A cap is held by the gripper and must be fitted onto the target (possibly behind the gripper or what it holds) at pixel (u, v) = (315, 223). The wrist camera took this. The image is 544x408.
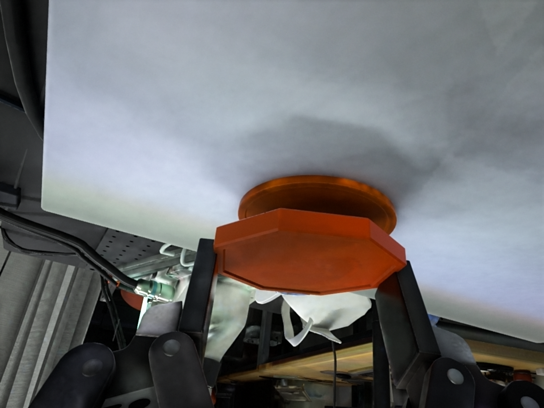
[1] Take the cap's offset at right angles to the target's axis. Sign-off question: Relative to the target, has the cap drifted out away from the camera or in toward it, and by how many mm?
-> In toward the camera, 17.0 mm
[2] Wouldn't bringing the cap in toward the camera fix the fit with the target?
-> No
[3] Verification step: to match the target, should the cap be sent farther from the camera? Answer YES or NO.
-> YES
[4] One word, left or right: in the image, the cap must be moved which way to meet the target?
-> right
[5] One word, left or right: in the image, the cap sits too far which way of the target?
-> left
